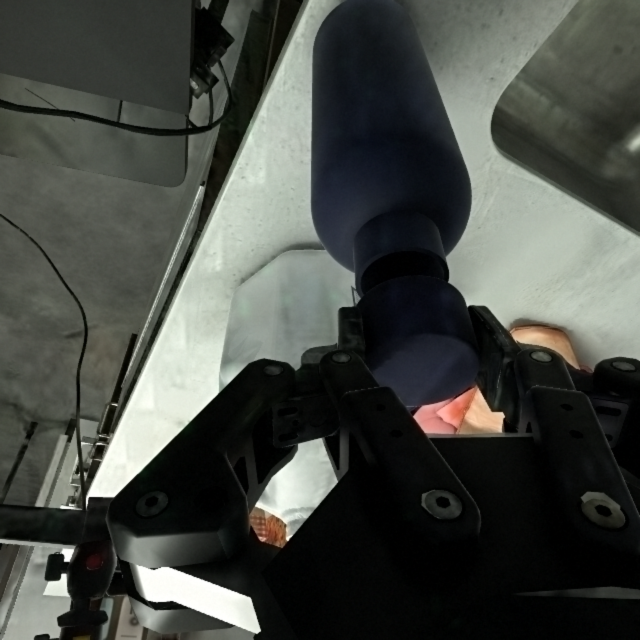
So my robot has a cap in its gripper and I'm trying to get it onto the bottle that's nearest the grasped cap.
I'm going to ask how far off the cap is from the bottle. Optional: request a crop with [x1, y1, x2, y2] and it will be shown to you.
[300, 180, 540, 420]
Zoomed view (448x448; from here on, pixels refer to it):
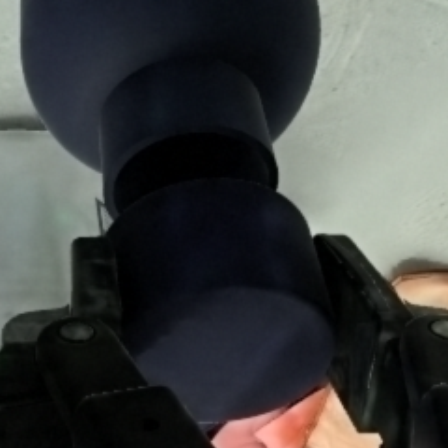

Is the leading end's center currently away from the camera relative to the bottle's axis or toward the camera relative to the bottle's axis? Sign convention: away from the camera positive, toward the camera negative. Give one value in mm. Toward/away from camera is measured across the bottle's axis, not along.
4

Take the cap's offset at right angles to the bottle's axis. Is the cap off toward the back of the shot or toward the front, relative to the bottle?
Toward the back

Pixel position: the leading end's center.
x=202, y=253

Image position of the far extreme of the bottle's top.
x=199, y=244

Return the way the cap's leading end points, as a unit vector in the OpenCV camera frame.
[0.01, -0.74, 0.68]

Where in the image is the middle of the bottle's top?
x=190, y=189

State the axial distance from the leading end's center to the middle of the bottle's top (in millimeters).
14

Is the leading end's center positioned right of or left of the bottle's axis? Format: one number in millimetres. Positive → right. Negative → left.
0

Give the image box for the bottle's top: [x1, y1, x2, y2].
[103, 124, 277, 245]

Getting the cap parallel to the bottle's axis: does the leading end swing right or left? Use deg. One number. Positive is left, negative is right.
0

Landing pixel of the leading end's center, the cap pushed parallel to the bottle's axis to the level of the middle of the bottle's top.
x=194, y=202

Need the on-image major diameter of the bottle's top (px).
176

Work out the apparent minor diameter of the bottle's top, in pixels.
117

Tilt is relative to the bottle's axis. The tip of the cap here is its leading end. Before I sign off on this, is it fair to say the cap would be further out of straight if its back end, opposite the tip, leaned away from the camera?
No

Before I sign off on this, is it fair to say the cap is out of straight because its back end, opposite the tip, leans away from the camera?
No
